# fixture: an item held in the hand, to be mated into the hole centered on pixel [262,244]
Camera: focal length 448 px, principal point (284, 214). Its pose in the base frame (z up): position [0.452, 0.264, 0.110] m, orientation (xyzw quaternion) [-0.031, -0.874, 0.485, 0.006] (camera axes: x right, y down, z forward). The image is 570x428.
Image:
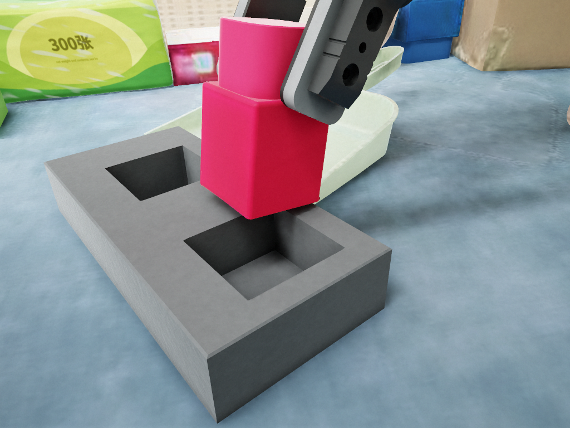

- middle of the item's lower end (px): (259, 193)
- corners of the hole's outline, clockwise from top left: (182, 240), (273, 202), (345, 247), (248, 301)
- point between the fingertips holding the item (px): (279, 81)
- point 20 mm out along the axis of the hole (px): (259, 189)
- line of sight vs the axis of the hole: 54°
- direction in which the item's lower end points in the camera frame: [-0.09, 0.89, 0.44]
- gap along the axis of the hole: 4.1 mm
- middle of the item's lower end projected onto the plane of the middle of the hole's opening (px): (260, 203)
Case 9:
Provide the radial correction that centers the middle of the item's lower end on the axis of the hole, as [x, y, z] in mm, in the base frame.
[-0.5, 25.9, 0.0]
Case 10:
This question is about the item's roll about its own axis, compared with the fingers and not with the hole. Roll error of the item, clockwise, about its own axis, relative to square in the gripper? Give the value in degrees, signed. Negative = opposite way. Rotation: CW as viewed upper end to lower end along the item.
-1
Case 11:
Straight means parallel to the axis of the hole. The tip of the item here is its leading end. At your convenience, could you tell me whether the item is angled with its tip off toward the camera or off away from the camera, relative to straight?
Toward
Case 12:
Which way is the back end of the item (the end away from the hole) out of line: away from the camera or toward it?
Away from the camera
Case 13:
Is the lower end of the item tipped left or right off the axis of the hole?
left
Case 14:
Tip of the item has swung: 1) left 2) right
1
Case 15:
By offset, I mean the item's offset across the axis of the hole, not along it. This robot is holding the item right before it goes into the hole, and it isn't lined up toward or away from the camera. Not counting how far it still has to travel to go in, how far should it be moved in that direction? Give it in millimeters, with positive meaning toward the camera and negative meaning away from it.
+25.9 mm
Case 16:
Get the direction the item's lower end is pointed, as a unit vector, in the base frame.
[0.12, 0.09, -0.99]
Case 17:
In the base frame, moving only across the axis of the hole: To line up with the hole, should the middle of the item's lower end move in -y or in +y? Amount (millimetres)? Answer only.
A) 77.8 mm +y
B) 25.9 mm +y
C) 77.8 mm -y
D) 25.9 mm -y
B
